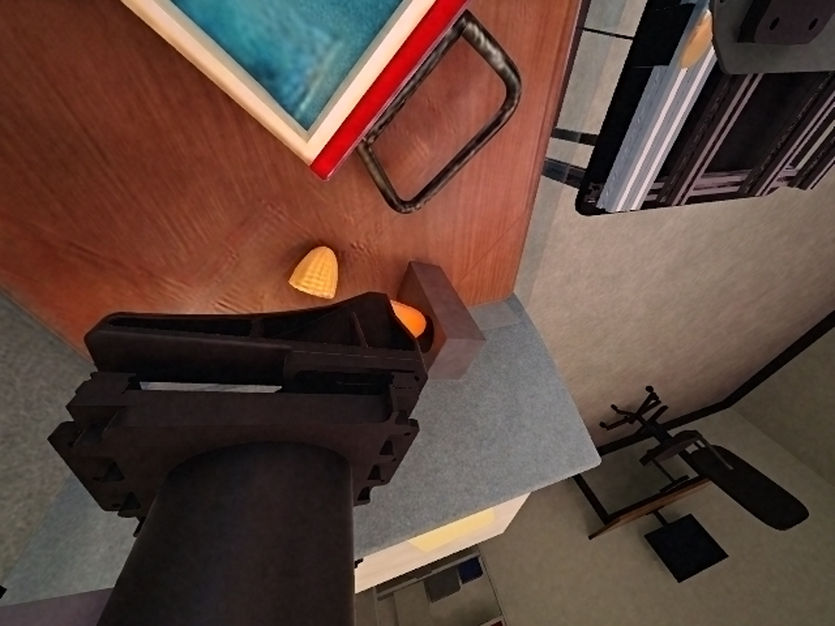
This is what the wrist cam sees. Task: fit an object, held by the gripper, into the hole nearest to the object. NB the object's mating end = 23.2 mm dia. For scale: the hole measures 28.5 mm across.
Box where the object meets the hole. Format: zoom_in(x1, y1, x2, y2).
zoom_in(350, 250, 490, 390)
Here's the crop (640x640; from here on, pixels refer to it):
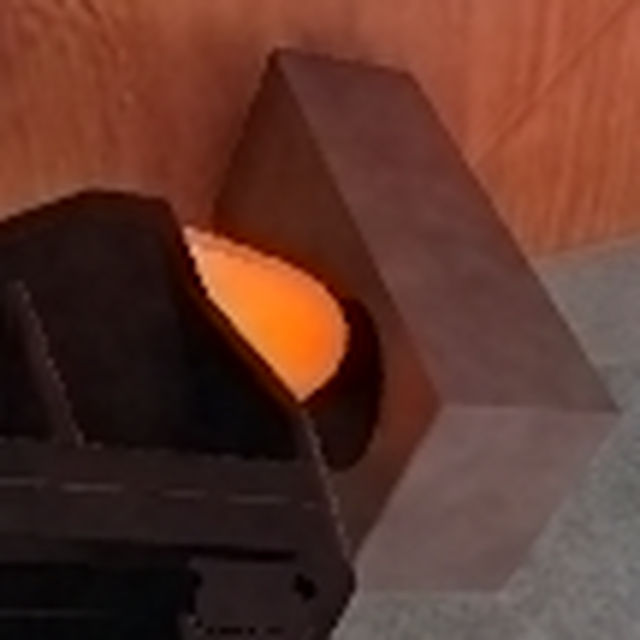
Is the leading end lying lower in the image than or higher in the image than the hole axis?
Higher
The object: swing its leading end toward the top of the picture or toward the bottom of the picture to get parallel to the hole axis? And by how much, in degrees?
Down, 3°
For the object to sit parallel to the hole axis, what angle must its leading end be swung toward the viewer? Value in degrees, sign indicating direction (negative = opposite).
2
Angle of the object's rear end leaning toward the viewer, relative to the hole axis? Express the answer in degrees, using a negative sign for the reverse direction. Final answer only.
2
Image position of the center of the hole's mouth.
[341, 384]
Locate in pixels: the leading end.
[340, 337]
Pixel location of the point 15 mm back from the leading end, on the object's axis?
[256, 334]
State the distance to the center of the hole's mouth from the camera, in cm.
20.6 cm
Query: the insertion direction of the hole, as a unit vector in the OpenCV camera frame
[0.90, 0.09, 0.42]
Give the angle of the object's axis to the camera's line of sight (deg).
61°
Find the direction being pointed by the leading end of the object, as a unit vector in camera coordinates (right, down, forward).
[0.89, 0.04, 0.46]
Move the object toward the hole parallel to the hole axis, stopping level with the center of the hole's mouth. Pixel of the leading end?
[355, 338]
